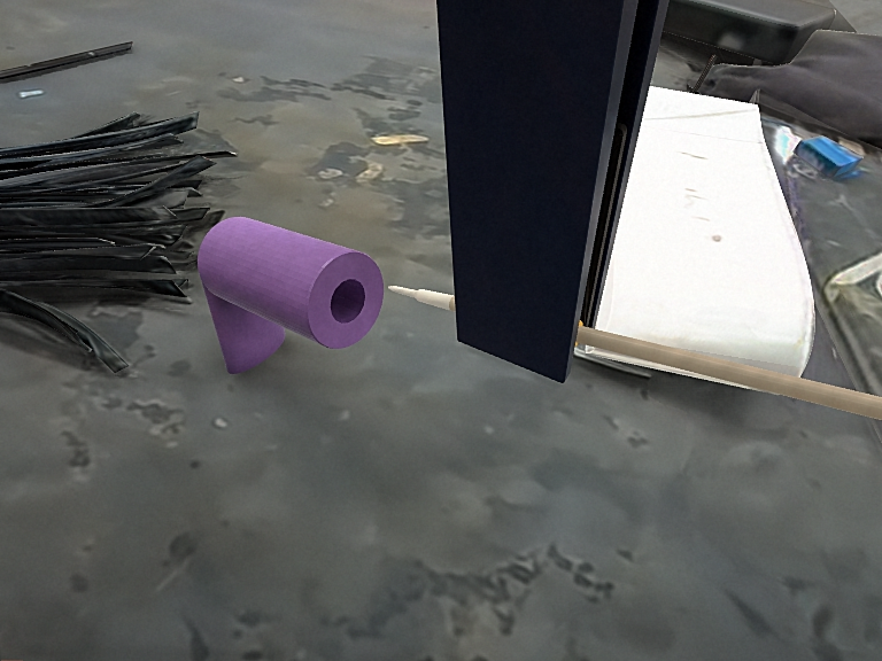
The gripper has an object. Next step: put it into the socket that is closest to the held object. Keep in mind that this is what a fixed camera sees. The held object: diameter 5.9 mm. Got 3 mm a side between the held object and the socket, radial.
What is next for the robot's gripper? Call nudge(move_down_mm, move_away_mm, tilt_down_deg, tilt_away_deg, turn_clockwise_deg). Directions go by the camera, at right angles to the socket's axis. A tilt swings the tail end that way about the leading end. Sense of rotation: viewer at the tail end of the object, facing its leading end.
nudge(7.0, -6.2, 4, -5, 0)

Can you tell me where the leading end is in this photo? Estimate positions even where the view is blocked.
(388, 287)

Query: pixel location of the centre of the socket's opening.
(348, 301)

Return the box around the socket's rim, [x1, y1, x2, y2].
[330, 279, 364, 323]

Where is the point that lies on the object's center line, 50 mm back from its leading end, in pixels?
(569, 331)

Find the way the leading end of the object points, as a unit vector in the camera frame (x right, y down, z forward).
[-0.84, -0.23, 0.50]

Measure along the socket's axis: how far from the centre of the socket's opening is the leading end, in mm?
6 mm

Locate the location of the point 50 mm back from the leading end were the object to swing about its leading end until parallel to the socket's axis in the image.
(557, 344)

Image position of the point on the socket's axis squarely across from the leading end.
(364, 307)

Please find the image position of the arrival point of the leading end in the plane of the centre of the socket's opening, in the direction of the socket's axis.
(372, 282)

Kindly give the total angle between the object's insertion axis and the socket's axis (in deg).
7°
